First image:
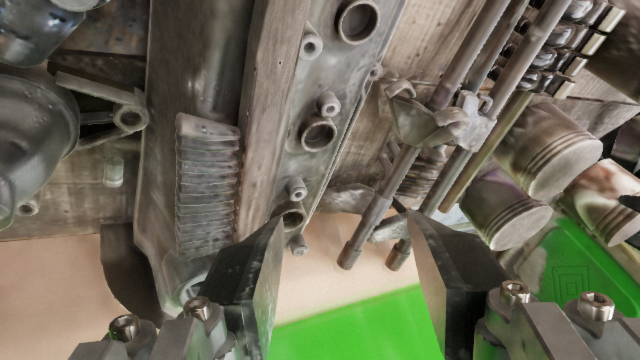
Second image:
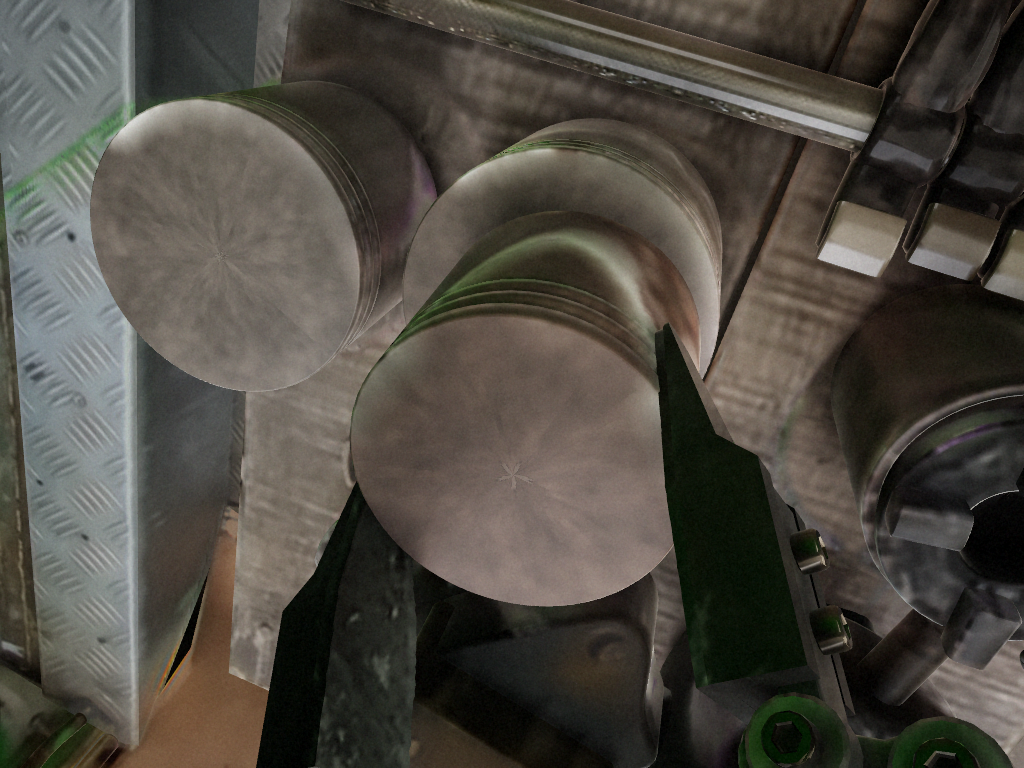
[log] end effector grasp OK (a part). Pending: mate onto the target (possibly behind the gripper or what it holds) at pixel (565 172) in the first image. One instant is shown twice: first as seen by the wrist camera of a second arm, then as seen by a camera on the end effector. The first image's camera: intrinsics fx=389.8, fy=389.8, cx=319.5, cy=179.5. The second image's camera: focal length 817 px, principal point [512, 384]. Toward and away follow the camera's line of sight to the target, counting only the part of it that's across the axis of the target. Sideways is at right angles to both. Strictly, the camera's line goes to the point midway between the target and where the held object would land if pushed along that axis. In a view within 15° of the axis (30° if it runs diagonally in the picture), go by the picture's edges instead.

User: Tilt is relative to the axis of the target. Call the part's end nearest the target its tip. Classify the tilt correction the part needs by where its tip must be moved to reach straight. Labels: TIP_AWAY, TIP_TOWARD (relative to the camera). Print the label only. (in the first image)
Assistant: TIP_AWAY
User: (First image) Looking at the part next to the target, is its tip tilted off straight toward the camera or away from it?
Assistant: Its tip is tilted off toward the camera.
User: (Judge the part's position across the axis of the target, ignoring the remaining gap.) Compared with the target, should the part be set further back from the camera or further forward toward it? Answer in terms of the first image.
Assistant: Further back
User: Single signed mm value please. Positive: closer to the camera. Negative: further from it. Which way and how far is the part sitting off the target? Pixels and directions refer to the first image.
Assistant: 5.8
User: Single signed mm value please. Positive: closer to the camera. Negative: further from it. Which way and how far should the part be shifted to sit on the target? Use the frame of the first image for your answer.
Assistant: -5.8
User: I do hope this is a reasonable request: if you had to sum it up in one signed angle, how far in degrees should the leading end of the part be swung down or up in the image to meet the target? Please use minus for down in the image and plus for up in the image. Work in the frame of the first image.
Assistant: +4°
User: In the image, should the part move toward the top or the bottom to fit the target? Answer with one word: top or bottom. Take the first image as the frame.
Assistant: bottom
